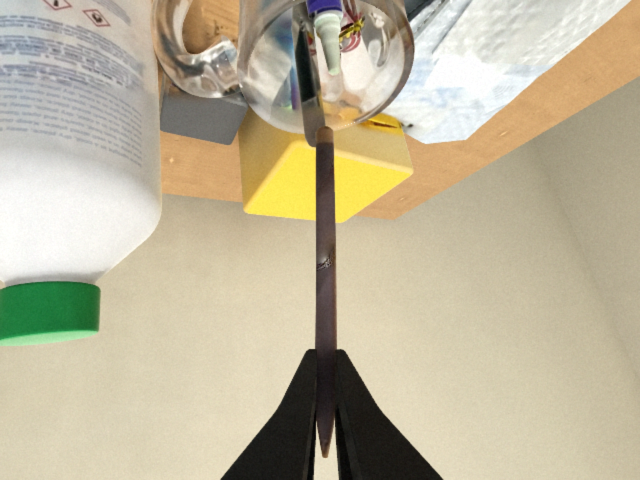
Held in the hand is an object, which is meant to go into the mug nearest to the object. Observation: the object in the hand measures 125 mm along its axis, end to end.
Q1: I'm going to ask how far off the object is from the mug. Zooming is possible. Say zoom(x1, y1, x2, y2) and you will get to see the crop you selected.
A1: zoom(170, 0, 470, 300)
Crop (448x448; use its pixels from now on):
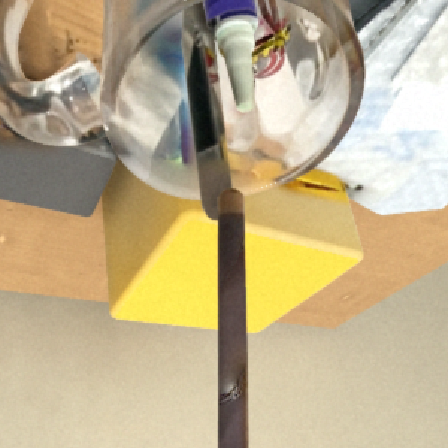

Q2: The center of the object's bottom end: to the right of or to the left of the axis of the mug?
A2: left

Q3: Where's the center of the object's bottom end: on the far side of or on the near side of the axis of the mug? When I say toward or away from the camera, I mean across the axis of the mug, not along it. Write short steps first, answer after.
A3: Leading end at [231, 194], mug at [234, 119]
Gap along the axis ≈ 13.3 mm
Pushed straight in, it lands at [224, 158]
Its miss has a component of 36.1 px to the far side
Scale that way ≈ 2.6 px/mm
Offset = 36.1 / 2.6 = 13.9 mm
Final answer: far side

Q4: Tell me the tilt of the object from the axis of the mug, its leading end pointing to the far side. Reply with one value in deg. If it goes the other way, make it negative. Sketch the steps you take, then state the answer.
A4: If it were straight, the object would be seen about 52° from end-on
It's seen about 51° from end-on
Its tail end leans 52 - 51 = 1° to the near side, so its leading end points to the far side
Final answer: 1

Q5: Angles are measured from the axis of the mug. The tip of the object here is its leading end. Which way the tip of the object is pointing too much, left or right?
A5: It points too much to the right.

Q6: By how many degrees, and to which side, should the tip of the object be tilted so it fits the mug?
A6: 8° to the left

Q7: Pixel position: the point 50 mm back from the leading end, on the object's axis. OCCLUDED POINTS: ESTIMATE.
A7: [231, 351]

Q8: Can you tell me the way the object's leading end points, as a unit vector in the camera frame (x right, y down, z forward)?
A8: [0.00, -0.94, 0.33]

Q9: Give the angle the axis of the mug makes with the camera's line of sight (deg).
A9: 44 degrees

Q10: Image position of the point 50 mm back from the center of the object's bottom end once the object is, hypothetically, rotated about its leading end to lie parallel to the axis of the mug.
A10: [258, 349]

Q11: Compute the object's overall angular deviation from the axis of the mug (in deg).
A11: 8 degrees
